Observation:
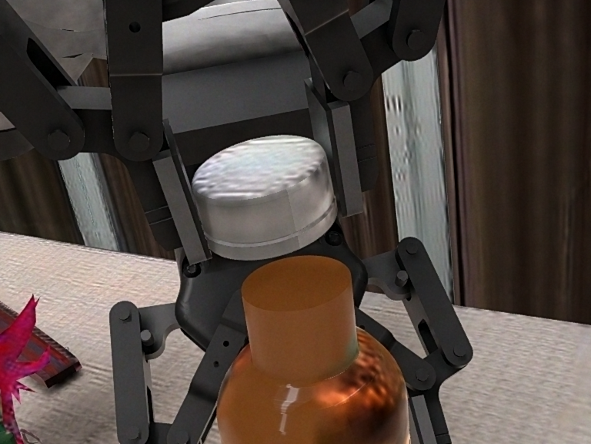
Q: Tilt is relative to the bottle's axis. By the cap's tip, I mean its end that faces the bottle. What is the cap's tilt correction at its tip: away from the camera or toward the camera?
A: The tip needs 6° toward the camera.
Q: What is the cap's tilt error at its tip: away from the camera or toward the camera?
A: The tip is off by 6° away from the camera.
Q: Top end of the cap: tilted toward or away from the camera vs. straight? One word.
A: toward
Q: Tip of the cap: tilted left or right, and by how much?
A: Right by 4°
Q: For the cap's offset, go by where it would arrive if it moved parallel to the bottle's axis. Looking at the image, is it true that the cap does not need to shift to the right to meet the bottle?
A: No
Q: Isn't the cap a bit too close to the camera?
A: No
